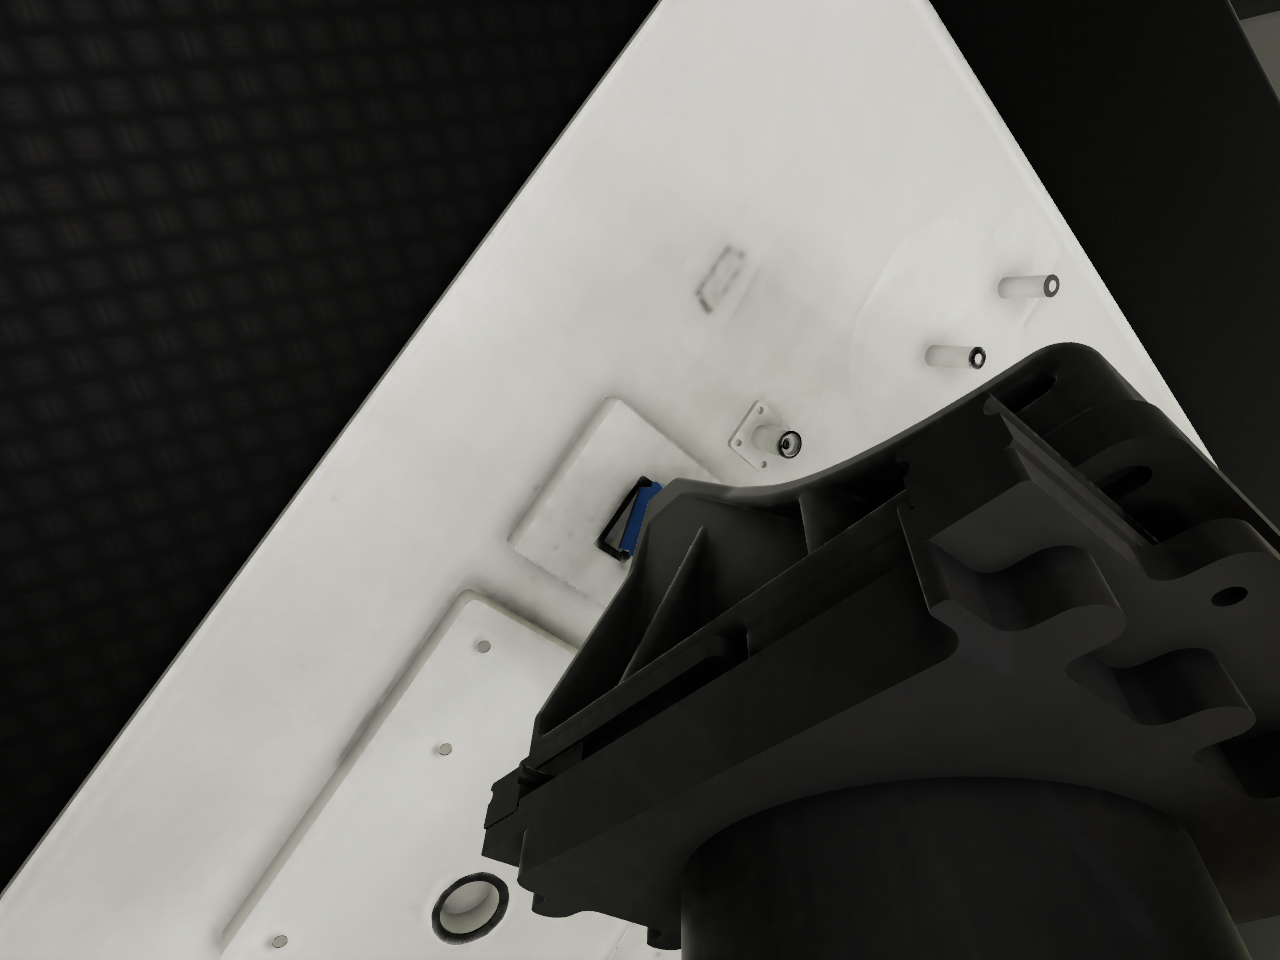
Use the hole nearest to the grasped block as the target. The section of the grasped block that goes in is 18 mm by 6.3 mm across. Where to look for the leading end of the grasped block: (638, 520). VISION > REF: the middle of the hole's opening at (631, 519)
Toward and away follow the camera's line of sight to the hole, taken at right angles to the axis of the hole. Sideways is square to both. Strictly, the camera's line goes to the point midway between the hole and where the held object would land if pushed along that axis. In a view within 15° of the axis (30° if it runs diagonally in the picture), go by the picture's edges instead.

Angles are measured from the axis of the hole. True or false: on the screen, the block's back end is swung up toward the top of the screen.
True
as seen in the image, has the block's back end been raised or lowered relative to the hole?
it's been raised.
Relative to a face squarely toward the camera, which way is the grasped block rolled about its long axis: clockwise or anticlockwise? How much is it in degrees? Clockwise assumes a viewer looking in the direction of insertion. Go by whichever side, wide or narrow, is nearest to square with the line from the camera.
clockwise, 12°
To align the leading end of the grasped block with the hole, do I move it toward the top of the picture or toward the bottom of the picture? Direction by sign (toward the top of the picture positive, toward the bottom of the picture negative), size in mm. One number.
-0.5
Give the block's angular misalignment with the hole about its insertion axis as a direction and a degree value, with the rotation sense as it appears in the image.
anticlockwise 12 deg
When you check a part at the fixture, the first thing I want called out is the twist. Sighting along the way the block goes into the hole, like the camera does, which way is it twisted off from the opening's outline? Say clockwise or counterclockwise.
counterclockwise
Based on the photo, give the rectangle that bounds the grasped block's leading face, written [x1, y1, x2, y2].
[618, 486, 657, 555]
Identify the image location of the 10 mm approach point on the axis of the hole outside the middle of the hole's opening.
(647, 528)
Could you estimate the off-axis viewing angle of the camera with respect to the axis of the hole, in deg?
29°
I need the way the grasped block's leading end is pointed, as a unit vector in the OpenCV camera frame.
[-0.44, -0.01, 0.90]
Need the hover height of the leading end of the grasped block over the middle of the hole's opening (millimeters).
4.5 mm
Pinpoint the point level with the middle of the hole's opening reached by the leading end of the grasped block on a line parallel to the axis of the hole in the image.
(631, 517)
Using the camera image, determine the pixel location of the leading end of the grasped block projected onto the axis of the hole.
(638, 523)
